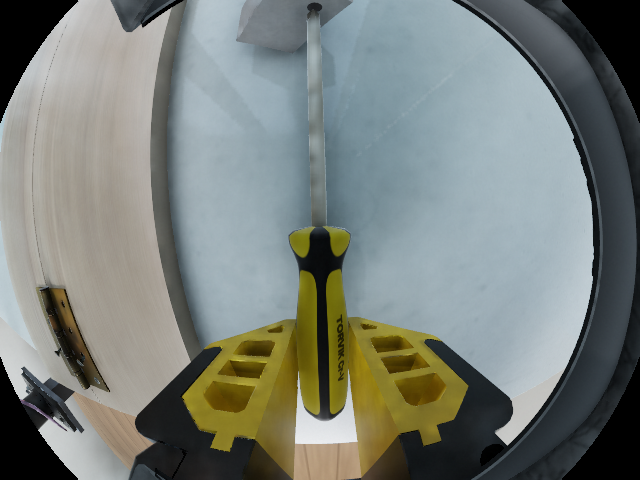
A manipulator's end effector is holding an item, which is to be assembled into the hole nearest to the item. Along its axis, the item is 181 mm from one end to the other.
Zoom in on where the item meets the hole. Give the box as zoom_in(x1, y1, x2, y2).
zoom_in(270, 0, 370, 100)
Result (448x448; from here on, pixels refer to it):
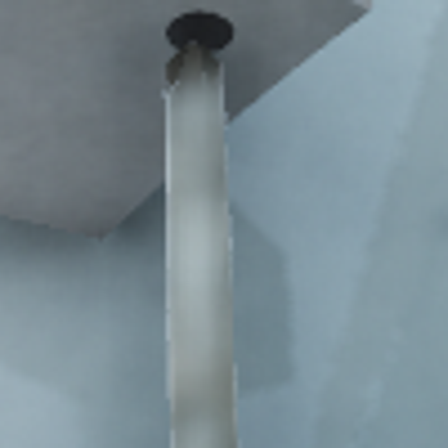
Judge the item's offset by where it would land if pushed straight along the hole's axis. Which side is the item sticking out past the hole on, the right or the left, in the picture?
left
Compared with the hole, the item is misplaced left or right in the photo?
Left
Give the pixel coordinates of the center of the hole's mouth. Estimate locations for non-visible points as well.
(200, 32)
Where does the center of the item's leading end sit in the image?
(193, 46)
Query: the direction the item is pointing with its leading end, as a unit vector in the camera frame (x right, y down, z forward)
[-0.03, -0.99, -0.16]
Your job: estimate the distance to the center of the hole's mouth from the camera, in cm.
11.5 cm
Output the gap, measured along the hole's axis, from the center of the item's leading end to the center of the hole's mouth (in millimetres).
2.0
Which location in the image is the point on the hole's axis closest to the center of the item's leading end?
(200, 45)
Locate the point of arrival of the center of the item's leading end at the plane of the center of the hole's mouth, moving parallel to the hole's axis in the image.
(192, 34)
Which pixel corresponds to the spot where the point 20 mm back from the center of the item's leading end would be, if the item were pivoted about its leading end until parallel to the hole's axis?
(196, 191)
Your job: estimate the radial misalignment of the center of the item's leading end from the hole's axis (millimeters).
0.7
